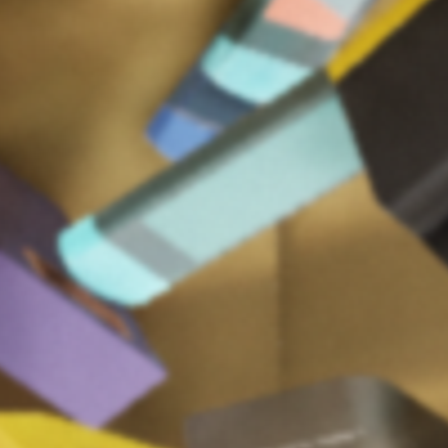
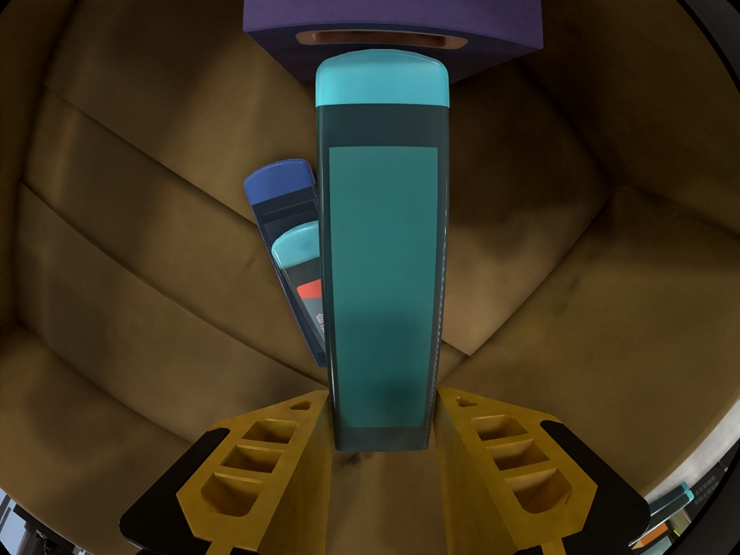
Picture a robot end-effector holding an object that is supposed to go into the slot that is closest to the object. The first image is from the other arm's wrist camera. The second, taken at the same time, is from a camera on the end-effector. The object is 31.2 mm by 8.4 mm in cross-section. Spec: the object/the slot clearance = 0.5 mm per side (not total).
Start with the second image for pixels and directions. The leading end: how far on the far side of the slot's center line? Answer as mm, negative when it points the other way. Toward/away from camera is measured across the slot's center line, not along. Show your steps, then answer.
The second image: leading end at [381, 53], slot at [382, 37]
The first image: leading end at [85, 279], slot at [78, 294]
Let g be the gap along the axis, d the offset away from the second image's camera, and s the offset to the right in the second image
s ≈ -0.2 mm
In the second image it looks 4.3 mm out along the axis: 0.95 g + 0.31 d = 4.3
In the first image it looks -1.8 mm across the axis (down is positive): -0.74 d - 0.67 s = -1.8
Solving: g = 3.7 mm, d = 2.6 mm
Answer: 2.6
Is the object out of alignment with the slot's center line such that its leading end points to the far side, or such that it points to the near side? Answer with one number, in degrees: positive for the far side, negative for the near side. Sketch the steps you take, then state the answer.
Leading end at [381, 53]
50 mm back along its center line: [383, 252]
If it were straight, that would be at [380, 243]
The difference has a component of 12.2 px to the near side
At about 1.37 px/mm, that's 12.2 / 1.37 = 8.9 mm
Its tail end leans asin(8.9 / 50) = 10° that way, so its leading end points to the far side
Answer: 10
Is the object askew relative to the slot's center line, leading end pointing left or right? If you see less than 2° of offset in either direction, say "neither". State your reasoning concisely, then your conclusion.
Leading end at [381, 53]
50 mm back along its center line: [383, 252]
If it were straight, that would be at [380, 243]
The difference has a component of 3.5 px right
At about 3.9 px/mm, that's 3.5 / 3.9 = 0.9 mm
Its tail end leans asin(0.9 / 50) = 1° that way, so its leading end points left
Answer: neither
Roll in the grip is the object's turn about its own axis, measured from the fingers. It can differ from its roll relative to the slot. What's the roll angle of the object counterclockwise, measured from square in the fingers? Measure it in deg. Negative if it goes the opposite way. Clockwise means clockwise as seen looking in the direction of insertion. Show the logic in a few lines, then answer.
Across its leading end, its midline runs from [339, 54] to [423, 55]
Square in the fingers, that would run from [339, 54] to [423, 54]
So it's rolled about 1° clockwise
Answer: -1
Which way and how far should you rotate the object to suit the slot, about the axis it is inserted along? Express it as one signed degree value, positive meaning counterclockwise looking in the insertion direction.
-4°
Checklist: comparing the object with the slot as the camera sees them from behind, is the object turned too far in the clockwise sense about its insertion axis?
No
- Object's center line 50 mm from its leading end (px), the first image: [251, 176]
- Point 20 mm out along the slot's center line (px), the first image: [137, 246]
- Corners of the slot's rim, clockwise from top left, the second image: [311, 32], [454, 38], [443, 47], [315, 43]
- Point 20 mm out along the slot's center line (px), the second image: [382, 115]
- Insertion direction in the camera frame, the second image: [0.00, -0.90, -0.44]
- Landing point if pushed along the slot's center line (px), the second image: [381, 40]
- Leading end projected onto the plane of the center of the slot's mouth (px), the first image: [74, 287]
